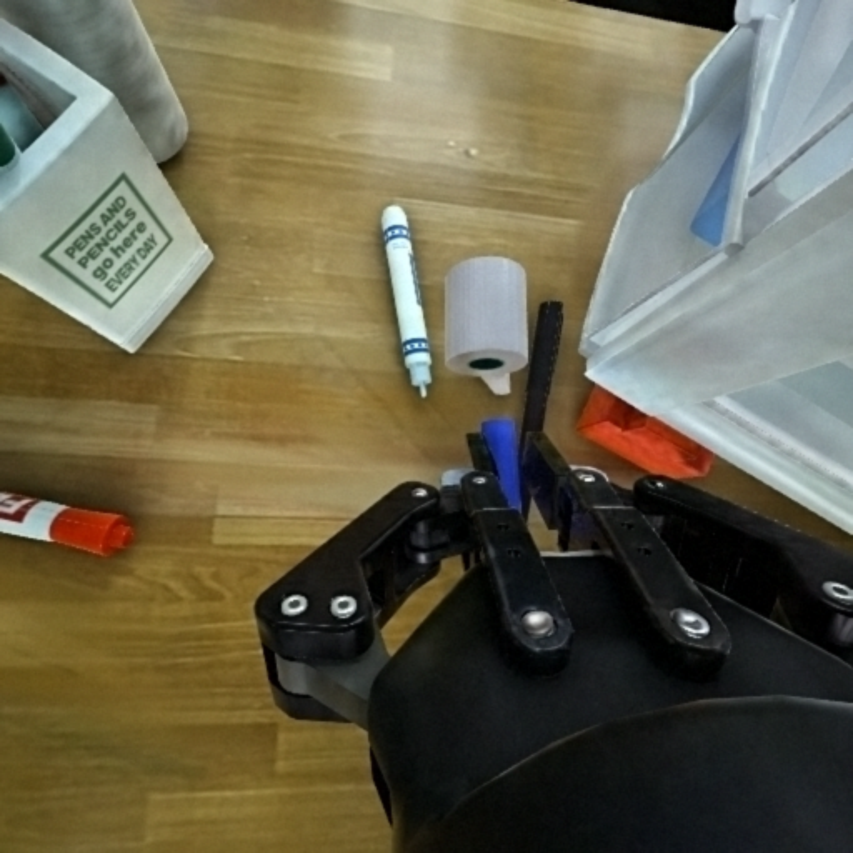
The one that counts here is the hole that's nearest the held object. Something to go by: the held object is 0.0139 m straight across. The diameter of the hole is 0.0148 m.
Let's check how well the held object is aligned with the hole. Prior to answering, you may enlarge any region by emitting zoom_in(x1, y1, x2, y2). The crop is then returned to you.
zoom_in(380, 320, 610, 550)
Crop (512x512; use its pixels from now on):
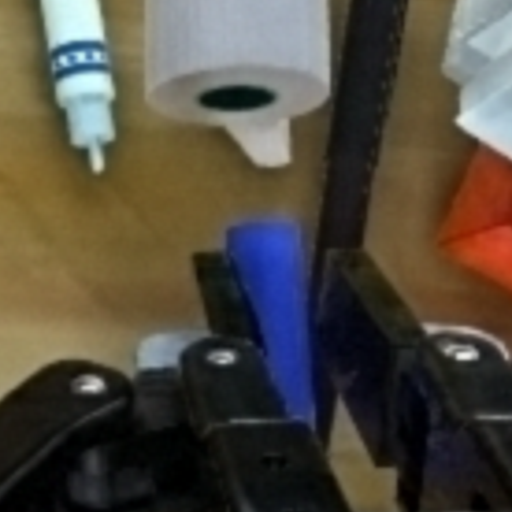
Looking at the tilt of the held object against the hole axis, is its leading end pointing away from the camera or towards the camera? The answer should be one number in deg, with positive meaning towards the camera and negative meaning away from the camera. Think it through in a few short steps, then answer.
If it were straight, the held object would be seen about 79° from end-on
It's seen about 79° from end-on
Its rear end leans 79 - 79 = 0°
Answer: 0
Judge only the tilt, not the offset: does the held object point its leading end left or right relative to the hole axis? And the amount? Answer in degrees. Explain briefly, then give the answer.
Leading end at x=261, y=228
20 mm back along its center line: x=269, y=335
If it were straight, that would be at x=263, y=336
The difference has a component of 6.2 px right
At about 5.57 px/mm, that's 6.2 / 5.57 = 1.1 mm
Its rear end leans asin(1.1 / 20) = 3° that way, so its leading end points left
Answer: 3° left
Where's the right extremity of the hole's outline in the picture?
x=274, y=97
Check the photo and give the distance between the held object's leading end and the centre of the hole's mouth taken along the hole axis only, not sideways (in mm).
27.5
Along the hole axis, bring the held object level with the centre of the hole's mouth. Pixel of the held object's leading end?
x=258, y=86
